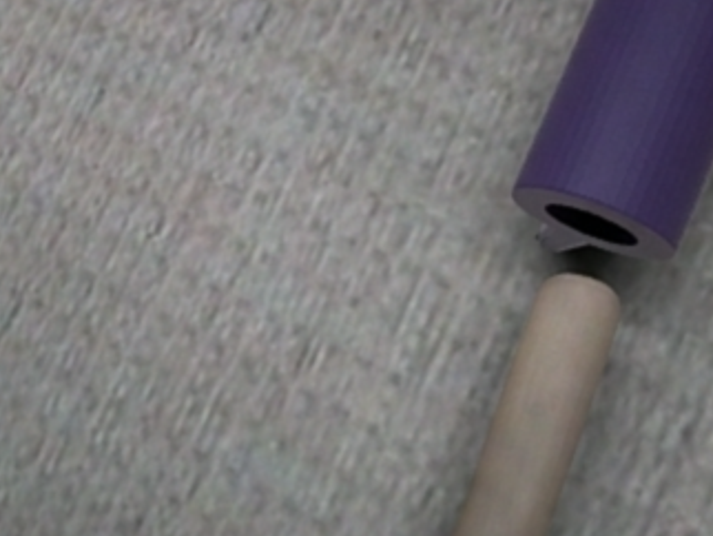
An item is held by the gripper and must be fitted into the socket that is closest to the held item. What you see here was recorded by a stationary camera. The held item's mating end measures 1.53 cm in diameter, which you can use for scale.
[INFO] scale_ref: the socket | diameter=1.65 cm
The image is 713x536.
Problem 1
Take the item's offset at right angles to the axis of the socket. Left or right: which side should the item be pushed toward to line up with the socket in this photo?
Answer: left
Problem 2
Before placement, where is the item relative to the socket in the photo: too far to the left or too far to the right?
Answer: It's too far to the right.
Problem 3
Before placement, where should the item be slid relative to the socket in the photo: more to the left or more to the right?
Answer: It should be slid more to the left.
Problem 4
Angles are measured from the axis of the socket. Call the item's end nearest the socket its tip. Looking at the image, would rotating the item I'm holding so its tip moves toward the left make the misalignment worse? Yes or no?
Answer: Yes
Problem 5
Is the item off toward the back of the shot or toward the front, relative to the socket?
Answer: Toward the back
